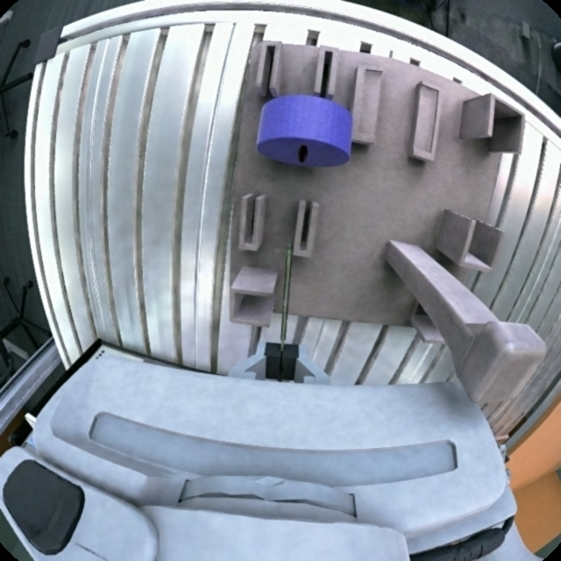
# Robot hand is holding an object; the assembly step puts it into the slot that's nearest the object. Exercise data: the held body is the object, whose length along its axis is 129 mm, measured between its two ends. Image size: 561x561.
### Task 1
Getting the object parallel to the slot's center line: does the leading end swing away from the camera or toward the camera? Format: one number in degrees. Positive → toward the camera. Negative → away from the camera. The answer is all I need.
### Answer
-10
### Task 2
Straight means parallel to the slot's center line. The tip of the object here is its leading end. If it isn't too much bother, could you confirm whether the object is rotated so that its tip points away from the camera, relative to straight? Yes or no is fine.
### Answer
No
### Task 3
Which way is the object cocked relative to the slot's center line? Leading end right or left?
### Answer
left
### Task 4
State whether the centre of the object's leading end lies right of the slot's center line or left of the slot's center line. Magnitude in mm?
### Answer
0 mm
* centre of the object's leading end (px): (289, 249)
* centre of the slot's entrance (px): (302, 154)
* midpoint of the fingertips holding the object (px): (282, 350)
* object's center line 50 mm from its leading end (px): (283, 326)
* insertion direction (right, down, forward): [0.13, -0.97, -0.19]
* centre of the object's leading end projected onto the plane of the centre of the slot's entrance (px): (301, 155)
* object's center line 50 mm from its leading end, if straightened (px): (278, 332)
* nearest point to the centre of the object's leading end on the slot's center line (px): (290, 250)
